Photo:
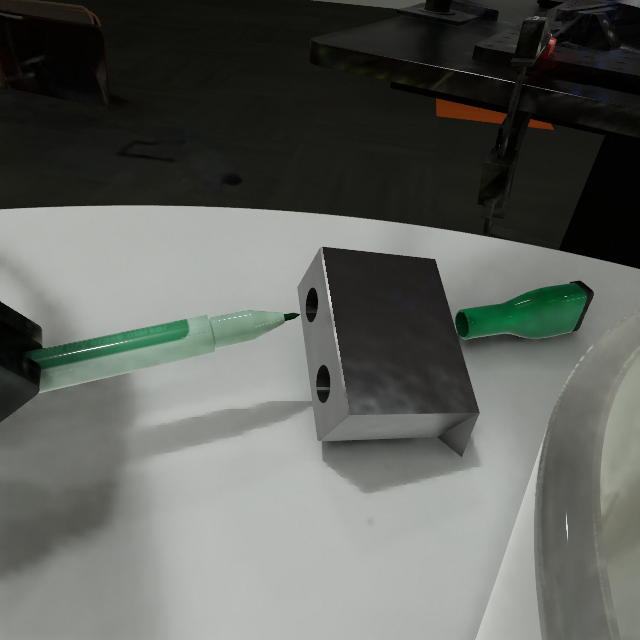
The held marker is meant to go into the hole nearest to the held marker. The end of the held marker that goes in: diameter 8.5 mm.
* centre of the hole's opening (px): (311,304)
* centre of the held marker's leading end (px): (300,314)
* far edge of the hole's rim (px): (305,304)
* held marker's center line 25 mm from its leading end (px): (210,333)
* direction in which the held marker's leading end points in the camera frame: [0.93, -0.21, 0.29]
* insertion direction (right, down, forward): [0.93, 0.05, 0.36]
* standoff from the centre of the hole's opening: 4 mm
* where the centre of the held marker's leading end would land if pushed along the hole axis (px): (315,315)
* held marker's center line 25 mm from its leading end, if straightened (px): (209,308)

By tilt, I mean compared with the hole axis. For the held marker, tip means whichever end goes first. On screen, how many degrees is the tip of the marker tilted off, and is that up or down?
15°, up

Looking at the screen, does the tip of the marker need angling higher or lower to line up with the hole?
Lower

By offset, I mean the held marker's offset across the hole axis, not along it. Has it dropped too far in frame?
Yes

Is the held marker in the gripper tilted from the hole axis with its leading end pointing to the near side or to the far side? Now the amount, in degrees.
4 degrees to the near side

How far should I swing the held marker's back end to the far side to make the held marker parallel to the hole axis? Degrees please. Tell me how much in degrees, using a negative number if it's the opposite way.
-4

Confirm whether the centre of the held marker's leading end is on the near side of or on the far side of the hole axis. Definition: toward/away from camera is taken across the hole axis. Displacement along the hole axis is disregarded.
near side

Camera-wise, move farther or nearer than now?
Farther
